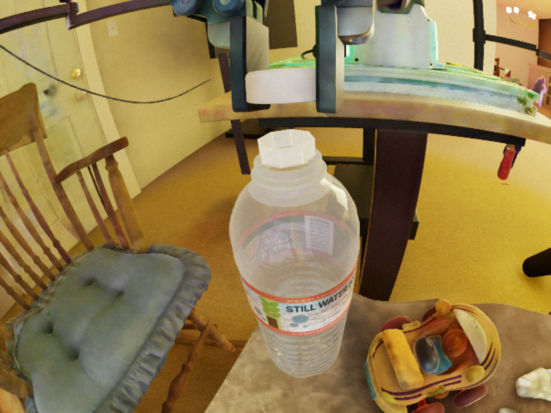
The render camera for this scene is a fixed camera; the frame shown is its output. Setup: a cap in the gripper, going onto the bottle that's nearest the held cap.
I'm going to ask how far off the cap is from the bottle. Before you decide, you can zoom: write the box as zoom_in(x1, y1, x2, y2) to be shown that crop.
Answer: zoom_in(210, 60, 340, 190)
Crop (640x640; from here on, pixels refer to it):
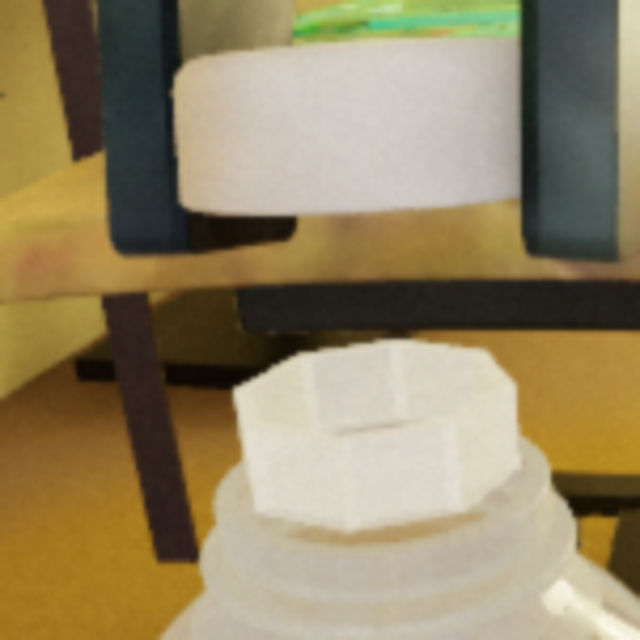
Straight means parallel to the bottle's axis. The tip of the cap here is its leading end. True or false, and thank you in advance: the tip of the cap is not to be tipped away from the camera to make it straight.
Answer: False
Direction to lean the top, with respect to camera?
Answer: Toward the camera.
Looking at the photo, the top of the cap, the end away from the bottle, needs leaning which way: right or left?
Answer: left
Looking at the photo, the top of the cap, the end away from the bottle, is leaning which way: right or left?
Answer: right
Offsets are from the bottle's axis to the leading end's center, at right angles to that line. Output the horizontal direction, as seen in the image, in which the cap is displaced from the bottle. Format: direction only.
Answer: right
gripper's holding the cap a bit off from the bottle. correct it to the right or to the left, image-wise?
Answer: to the left
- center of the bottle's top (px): [371, 385]
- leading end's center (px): [370, 188]
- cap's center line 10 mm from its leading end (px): [362, 57]
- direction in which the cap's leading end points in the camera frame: [0.07, 0.86, 0.51]
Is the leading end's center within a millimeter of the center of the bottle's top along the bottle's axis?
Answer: no
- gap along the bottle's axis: 16.2 mm
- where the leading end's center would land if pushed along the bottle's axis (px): [391, 386]
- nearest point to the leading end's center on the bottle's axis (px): [348, 188]
